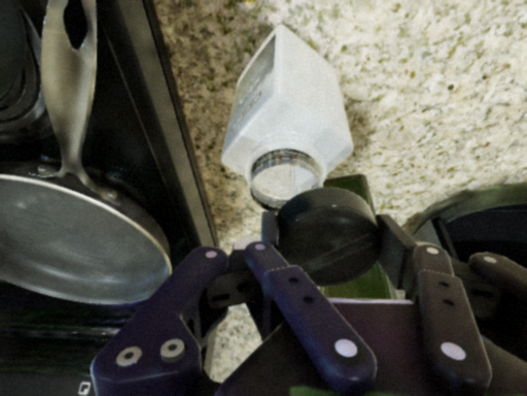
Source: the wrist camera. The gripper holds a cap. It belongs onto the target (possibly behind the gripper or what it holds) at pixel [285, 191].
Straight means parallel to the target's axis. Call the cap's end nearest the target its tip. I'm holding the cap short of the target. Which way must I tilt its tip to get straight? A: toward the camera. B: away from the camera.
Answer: A
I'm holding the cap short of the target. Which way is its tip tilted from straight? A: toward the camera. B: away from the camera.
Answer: B
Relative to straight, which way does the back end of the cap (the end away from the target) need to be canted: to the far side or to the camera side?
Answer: Far side
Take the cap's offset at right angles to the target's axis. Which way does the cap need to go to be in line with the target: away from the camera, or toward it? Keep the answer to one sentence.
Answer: It needs to go away from the camera.
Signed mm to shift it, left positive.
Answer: 21.2 mm
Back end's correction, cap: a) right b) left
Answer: b
